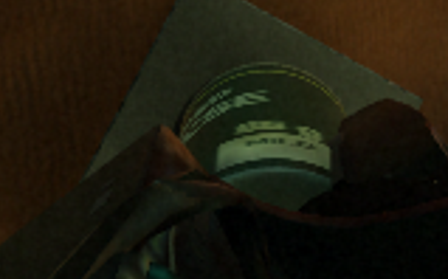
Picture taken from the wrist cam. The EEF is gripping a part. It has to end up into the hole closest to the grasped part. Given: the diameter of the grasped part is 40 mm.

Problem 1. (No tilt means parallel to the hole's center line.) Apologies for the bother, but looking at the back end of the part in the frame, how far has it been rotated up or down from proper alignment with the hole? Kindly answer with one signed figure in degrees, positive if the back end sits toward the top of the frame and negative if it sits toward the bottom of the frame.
-13.6°
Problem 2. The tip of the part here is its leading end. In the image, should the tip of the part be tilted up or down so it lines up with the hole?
down
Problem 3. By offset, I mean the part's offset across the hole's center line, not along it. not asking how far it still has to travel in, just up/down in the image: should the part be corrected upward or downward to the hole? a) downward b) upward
a
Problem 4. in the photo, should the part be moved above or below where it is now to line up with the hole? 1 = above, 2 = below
2
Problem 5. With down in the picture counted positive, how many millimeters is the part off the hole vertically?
-2.0 mm
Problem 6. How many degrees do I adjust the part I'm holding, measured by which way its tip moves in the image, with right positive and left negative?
-5.9°
